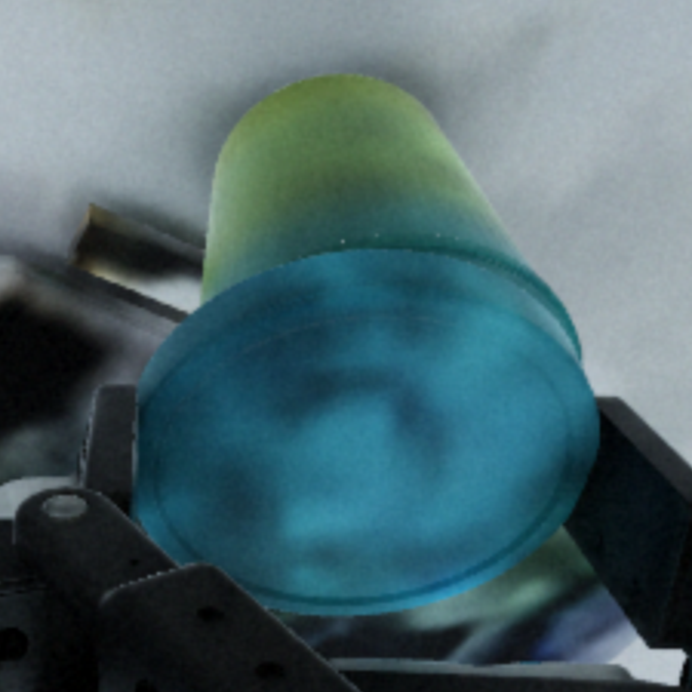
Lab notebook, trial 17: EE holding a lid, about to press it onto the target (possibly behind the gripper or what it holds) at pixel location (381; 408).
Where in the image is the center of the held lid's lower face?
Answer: (352, 434)
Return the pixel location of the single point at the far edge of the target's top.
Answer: (404, 532)
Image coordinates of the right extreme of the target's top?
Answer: (586, 368)
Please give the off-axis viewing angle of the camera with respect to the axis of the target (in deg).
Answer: 44
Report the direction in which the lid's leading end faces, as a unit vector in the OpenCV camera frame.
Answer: [0.01, -0.66, 0.75]
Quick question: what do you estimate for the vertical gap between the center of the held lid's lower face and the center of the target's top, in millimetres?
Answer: 8.0
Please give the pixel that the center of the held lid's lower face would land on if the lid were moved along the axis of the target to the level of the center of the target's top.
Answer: (345, 400)
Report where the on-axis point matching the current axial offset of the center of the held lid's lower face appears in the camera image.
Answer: (388, 442)
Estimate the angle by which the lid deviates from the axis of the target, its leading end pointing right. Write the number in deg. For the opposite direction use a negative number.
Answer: 1
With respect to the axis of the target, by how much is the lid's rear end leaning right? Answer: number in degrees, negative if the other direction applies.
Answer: -1
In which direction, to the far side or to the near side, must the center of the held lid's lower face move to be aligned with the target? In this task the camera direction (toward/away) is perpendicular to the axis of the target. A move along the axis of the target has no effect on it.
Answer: Far side
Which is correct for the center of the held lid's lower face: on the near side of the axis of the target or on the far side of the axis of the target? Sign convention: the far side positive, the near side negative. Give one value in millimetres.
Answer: -3.4
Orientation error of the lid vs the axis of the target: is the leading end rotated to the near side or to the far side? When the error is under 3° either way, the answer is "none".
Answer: none
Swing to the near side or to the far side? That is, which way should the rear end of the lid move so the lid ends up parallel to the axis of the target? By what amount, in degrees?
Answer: 1° to the far side
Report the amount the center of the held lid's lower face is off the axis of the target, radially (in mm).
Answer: 6.4
